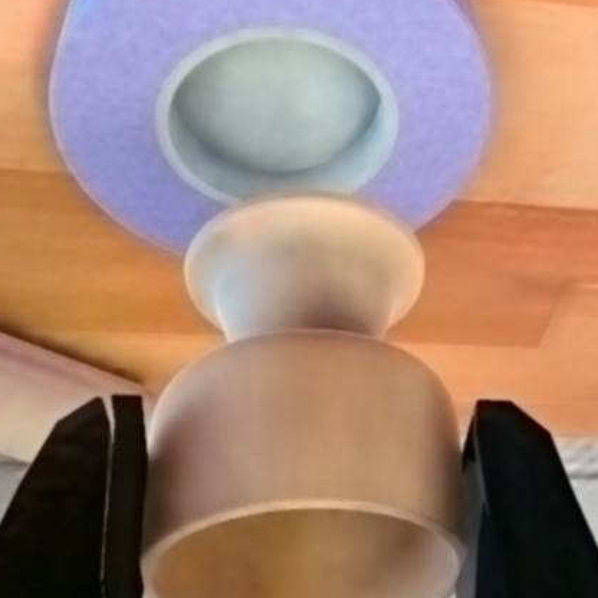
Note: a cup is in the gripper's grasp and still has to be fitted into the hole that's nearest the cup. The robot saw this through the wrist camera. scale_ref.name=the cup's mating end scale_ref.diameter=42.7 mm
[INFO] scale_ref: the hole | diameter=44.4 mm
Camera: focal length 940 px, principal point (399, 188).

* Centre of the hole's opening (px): (278, 127)
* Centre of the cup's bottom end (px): (306, 271)
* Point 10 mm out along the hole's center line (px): (279, 160)
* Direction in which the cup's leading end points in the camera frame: [-0.07, -0.71, 0.70]
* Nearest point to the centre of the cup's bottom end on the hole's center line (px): (280, 263)
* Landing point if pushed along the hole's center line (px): (301, 135)

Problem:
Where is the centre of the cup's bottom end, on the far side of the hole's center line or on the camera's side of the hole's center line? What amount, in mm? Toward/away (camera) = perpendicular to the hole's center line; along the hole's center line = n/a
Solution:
Far side, 2.3 mm

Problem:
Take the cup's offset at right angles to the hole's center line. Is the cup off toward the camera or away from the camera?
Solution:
away from the camera

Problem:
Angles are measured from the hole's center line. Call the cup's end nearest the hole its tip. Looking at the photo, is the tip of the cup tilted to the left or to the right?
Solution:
To the right.

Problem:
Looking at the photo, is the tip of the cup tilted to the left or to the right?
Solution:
To the right.

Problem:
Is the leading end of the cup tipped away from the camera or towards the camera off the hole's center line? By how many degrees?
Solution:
Towards, 1°

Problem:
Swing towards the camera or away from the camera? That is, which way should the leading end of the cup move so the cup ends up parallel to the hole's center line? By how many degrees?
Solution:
Away, 1°

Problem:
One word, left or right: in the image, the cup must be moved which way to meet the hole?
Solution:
left
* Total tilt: 2°
